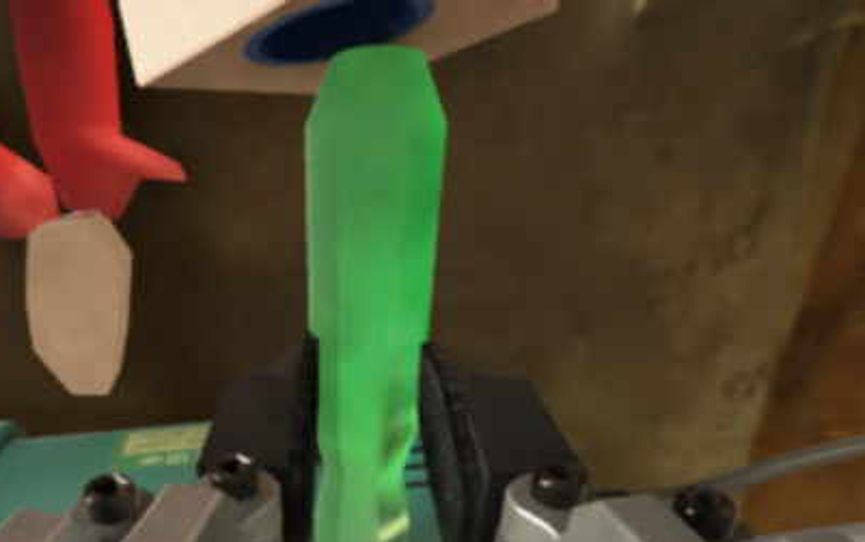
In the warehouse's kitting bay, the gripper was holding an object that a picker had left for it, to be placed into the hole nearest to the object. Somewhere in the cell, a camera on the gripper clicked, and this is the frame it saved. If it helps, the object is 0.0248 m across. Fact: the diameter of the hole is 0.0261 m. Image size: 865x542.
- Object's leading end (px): (377, 57)
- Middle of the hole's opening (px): (337, 33)
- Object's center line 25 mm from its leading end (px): (372, 209)
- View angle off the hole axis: 74.9°
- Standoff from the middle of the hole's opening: 2.9 mm
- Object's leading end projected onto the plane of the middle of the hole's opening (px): (375, 39)
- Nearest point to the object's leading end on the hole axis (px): (340, 53)
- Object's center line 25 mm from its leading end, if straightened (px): (397, 206)

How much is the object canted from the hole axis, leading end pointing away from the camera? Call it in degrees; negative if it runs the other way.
-0.2

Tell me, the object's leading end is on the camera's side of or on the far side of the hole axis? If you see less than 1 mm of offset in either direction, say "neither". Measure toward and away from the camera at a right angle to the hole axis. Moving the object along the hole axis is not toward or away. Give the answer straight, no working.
Far side

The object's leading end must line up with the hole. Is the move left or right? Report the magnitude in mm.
Left, 6.0 mm

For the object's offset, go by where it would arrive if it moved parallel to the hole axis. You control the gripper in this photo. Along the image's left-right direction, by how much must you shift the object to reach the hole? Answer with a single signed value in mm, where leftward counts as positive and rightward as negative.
+6.0 mm

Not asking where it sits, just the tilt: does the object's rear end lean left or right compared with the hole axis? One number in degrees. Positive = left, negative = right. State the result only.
10.5

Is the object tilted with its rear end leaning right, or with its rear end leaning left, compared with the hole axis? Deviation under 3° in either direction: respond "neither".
Left
